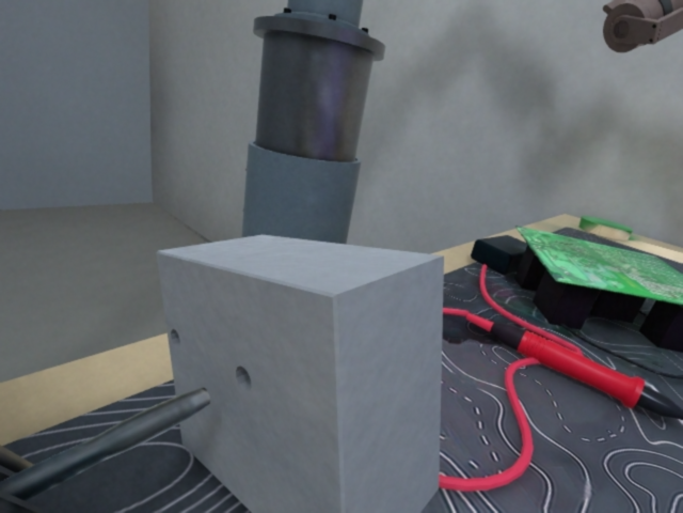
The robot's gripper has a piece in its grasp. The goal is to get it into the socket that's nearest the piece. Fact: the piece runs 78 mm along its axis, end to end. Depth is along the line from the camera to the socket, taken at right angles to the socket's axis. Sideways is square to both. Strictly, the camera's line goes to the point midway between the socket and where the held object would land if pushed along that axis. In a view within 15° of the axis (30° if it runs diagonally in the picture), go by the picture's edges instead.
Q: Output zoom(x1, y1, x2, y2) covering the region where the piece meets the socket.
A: zoom(110, 290, 320, 500)
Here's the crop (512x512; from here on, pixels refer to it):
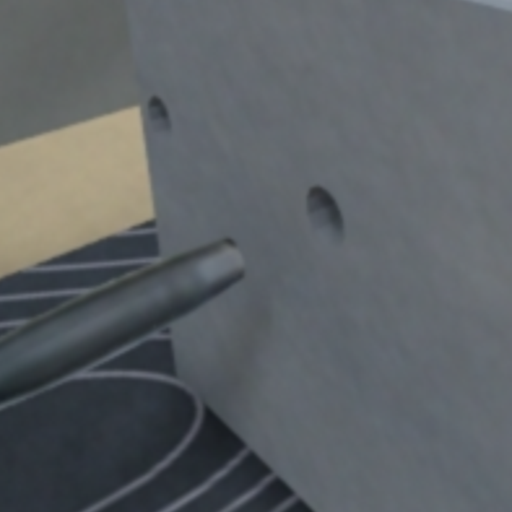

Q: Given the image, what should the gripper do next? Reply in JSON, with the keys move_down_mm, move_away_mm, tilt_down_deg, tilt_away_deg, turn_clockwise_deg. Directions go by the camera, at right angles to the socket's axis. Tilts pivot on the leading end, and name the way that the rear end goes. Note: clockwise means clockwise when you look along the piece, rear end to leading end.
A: {"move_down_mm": 0.3, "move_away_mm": -4.4, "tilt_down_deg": -1, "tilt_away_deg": -1, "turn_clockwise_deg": 0}

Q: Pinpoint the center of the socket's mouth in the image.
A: (325, 217)

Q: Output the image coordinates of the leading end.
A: (233, 258)

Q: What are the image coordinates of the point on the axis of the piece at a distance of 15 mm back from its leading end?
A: (94, 326)

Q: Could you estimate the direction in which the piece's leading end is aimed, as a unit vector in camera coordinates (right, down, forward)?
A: [0.68, -0.19, 0.71]

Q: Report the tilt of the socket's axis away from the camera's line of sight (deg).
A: 63

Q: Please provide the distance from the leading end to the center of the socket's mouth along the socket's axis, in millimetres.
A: 9.7

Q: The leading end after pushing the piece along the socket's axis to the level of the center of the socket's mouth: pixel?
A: (308, 222)
